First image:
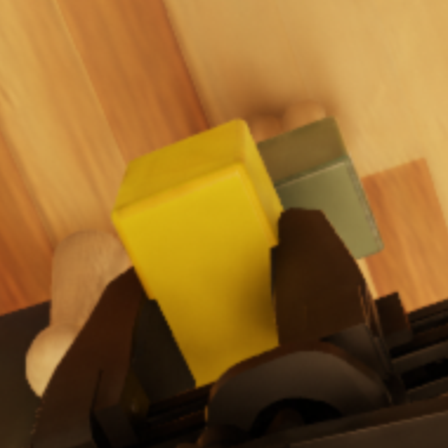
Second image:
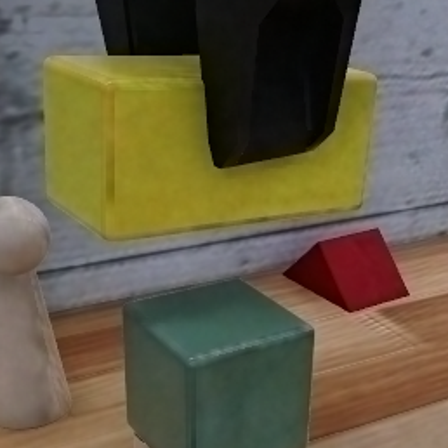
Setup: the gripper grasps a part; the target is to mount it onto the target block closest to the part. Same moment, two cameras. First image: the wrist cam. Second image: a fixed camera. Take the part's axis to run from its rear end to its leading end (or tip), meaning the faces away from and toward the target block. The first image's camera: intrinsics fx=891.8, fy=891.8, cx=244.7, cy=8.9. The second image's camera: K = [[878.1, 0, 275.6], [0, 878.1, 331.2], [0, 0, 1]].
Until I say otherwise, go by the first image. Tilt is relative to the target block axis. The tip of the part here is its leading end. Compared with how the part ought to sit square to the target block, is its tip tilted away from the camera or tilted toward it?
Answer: Away from the camera
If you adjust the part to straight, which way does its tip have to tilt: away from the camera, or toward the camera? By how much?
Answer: Toward the camera, 3 degrees
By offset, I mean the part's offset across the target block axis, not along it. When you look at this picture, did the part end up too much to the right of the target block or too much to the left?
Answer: left
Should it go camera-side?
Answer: No.
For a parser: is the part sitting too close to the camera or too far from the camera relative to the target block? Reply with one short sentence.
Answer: It is too close to the camera.
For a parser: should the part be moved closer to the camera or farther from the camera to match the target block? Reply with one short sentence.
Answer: It should be moved farther from the camera.
